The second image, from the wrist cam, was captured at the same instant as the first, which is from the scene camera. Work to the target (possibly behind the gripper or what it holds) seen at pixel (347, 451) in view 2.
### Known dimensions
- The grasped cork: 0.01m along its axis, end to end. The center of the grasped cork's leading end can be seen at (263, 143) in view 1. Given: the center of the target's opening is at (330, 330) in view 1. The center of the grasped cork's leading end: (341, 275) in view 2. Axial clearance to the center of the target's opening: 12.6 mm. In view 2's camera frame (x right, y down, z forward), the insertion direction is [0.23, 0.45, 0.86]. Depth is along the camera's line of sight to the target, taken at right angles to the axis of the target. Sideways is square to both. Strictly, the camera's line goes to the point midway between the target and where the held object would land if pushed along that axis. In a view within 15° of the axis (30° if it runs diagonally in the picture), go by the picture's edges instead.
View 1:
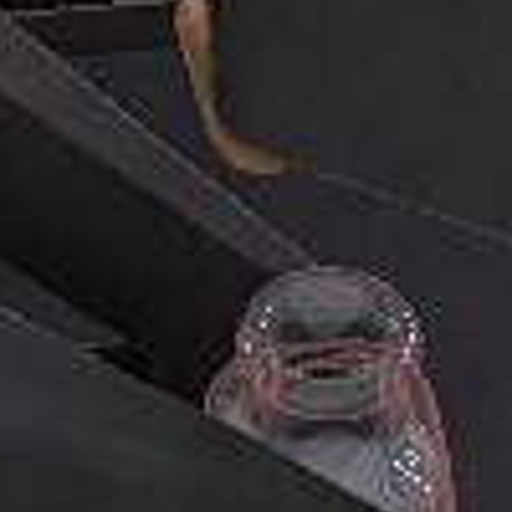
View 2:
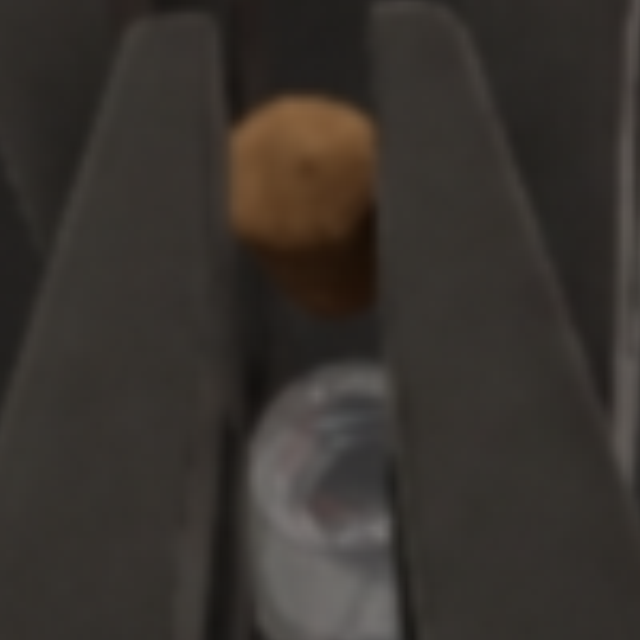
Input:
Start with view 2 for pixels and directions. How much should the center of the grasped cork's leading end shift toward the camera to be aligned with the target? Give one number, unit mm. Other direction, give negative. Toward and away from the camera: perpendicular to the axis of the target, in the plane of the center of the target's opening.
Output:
2.0
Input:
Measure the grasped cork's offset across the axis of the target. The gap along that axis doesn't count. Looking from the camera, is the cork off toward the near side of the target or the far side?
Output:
Far side
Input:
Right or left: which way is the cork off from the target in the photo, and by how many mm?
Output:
Right, 3.4 mm
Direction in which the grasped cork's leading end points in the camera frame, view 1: [-0.03, 0.53, 0.85]
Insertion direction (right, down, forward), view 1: [-0.03, 0.53, 0.85]
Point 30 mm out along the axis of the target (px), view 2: (194, 148)
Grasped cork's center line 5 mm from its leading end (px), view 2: (318, 223)
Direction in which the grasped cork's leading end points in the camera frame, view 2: [0.23, 0.45, 0.86]
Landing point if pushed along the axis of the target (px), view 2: (393, 391)
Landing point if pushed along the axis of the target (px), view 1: (270, 304)
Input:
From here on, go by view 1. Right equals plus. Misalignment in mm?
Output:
-3.3 mm
